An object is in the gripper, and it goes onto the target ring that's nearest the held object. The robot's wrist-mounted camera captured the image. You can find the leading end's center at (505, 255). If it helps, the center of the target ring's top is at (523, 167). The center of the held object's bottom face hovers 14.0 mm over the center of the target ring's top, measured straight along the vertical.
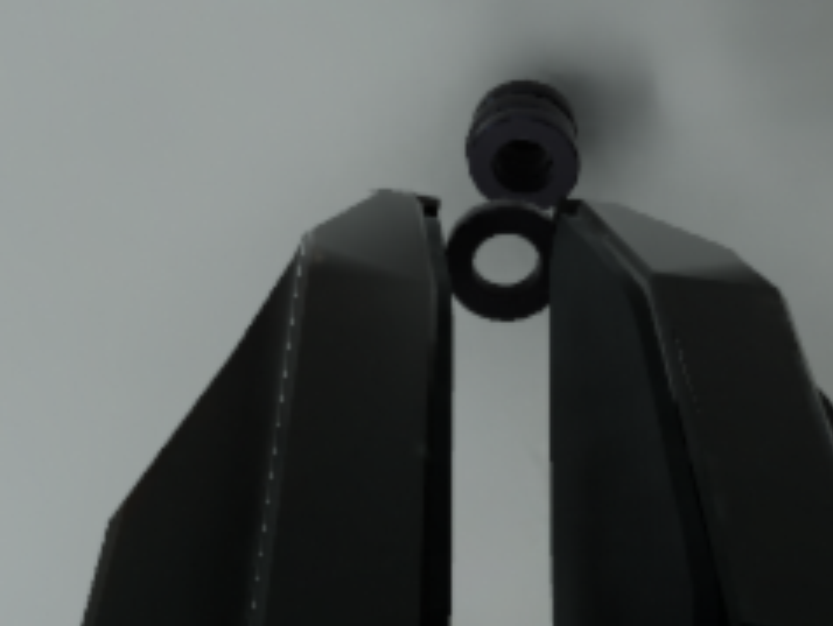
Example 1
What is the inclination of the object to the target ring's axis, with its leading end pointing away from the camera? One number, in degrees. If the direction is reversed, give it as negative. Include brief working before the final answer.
Leading end at (505, 255)
10 mm back along its center line: (511, 309)
If it were straight, that would be at (492, 332)
The difference has a component of 23.5 px nearer to the camera
At about 11.44 px/mm, that's 23.5 / 11.44 = 2.1 mm
Its tail end leans asin(2.1 / 10) = 12° that way, so its leading end points further from the camera
Answer: 12

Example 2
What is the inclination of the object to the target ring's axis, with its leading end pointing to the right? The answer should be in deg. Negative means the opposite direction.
-6

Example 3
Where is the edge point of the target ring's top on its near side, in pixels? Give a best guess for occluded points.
(531, 118)

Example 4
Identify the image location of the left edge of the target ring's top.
(467, 158)

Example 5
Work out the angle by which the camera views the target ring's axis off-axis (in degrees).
30

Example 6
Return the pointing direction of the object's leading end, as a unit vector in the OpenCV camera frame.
[0.05, -0.35, 0.94]

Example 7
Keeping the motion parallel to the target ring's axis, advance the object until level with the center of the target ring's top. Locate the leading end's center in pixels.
(520, 164)

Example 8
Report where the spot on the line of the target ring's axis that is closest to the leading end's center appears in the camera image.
(508, 258)
